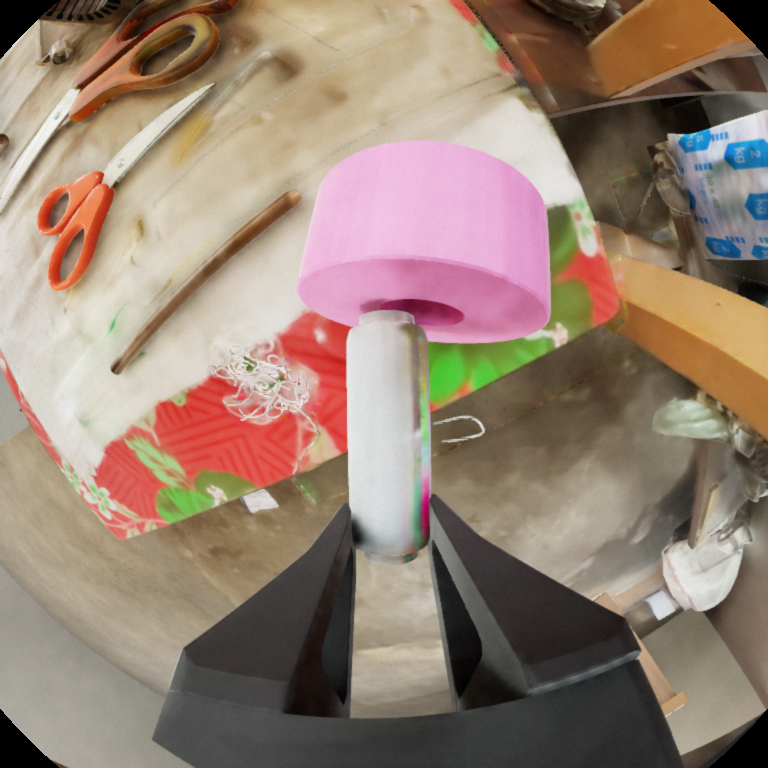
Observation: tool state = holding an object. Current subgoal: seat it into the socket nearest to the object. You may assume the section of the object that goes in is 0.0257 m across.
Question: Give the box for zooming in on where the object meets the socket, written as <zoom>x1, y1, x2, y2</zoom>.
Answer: <zoom>200, 280, 560, 640</zoom>
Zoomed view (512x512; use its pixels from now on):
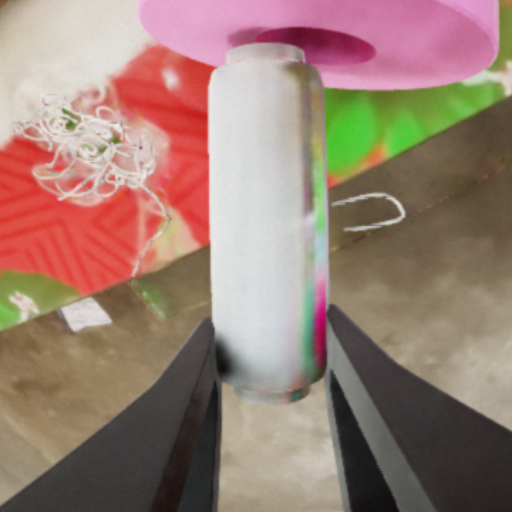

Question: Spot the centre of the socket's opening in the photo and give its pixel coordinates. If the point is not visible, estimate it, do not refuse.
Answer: (315, 48)

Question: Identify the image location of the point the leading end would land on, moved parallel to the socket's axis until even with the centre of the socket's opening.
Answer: (267, 42)

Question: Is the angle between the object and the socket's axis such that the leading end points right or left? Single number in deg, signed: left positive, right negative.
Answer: 8.4

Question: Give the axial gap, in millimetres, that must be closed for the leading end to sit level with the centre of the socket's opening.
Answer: 2.8 mm

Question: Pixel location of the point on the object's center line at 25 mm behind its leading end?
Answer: (267, 164)

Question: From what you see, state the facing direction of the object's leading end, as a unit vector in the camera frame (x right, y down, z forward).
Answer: [-0.02, -1.00, 0.10]

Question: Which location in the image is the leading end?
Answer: (265, 54)

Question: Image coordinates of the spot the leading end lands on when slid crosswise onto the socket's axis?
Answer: (314, 59)

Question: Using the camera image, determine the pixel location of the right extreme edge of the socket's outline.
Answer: (375, 56)

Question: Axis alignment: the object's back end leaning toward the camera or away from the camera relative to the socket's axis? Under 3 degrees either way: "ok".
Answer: ok
